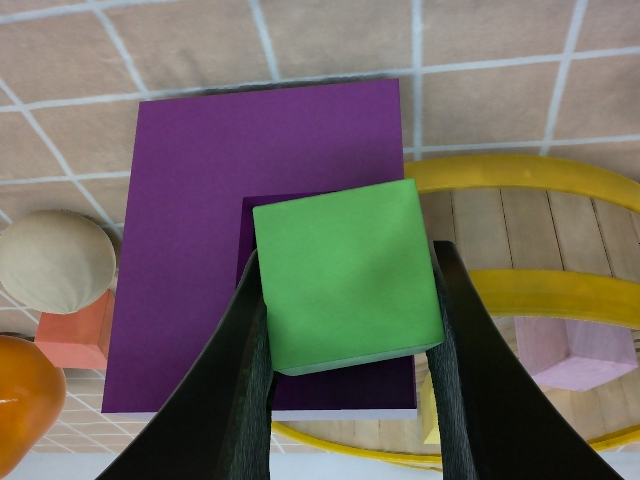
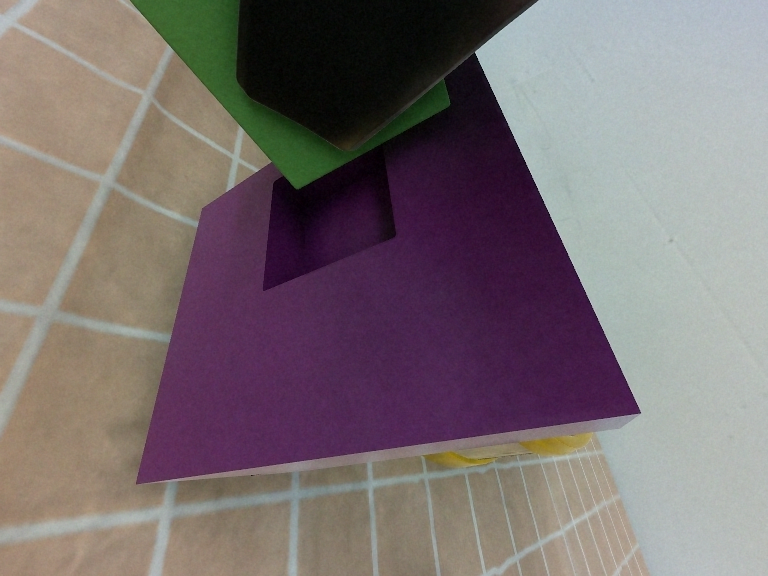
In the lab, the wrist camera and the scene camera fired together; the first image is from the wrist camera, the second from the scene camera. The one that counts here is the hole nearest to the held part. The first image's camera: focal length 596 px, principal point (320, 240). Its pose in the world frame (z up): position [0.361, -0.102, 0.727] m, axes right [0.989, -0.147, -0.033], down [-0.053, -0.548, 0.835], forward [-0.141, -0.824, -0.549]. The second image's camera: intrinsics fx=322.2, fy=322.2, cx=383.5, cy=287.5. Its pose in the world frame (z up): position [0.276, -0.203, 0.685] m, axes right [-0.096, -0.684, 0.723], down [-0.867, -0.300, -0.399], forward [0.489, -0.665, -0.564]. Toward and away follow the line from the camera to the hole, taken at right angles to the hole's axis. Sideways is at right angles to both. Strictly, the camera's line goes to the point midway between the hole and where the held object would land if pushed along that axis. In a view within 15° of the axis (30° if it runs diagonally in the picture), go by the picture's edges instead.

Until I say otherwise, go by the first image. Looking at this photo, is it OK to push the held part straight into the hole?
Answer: Not yet. Swing the held part's back end 2 deg to the left and 8 deg away from the viewer, pivoting on its leading end. Roll it 9 deg clockwise, as seen from its back end. Move the held part 6 mm to the left and 20 mm away from the viewer. Then slide it straight in.
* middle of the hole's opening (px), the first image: (301, 251)
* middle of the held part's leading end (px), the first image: (349, 297)
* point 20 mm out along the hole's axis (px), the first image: (287, 224)
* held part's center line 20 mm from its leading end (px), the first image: (348, 283)
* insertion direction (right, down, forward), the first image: [0.15, 0.35, 0.93]
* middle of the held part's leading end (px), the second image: (356, 112)
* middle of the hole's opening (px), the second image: (321, 203)
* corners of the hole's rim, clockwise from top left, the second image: (273, 182), (378, 115), (396, 235), (261, 295)
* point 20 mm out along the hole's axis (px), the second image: (252, 141)
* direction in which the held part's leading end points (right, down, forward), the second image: [0.42, 0.49, 0.77]
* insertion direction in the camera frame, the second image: [0.51, 0.38, 0.77]
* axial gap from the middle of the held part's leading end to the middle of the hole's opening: 6 mm
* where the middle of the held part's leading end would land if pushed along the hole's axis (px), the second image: (371, 133)
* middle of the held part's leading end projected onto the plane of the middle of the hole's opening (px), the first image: (352, 303)
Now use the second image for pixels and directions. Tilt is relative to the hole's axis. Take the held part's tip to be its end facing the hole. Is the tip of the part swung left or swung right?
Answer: It's swung left.
